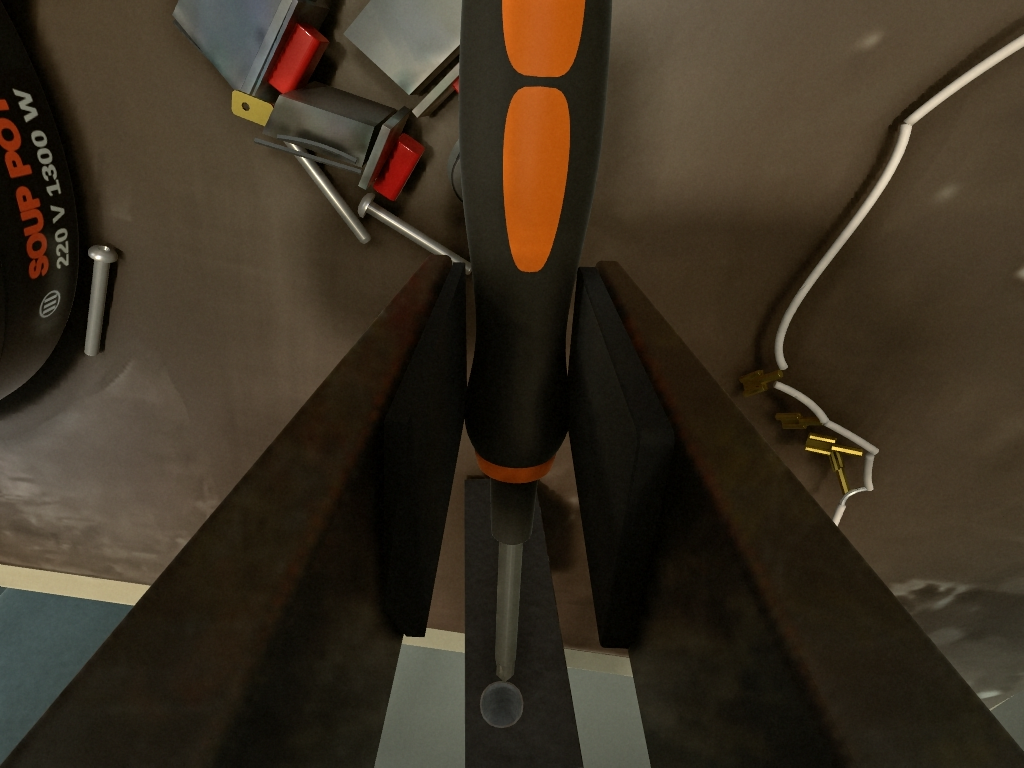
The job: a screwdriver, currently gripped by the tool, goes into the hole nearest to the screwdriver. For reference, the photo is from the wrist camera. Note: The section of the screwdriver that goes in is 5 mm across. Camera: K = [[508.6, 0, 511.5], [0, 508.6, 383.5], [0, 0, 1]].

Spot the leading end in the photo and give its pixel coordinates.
(504, 680)

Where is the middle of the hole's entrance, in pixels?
(501, 703)

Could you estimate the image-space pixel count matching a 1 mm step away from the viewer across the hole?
4.2

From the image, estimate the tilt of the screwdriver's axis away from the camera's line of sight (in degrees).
35

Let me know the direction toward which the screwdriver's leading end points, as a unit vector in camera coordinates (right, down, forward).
[-0.04, 0.91, 0.42]

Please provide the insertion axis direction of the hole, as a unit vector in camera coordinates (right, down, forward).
[-0.03, 0.83, 0.55]

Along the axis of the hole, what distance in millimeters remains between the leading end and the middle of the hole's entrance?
12 mm

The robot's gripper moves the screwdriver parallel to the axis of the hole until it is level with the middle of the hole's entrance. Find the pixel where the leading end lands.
(503, 704)

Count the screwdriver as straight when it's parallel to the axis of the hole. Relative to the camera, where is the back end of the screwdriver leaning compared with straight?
Away from the camera

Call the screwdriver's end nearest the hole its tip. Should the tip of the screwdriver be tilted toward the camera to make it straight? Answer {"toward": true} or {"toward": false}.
{"toward": false}

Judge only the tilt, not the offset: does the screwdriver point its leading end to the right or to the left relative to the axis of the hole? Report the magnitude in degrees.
0 degrees
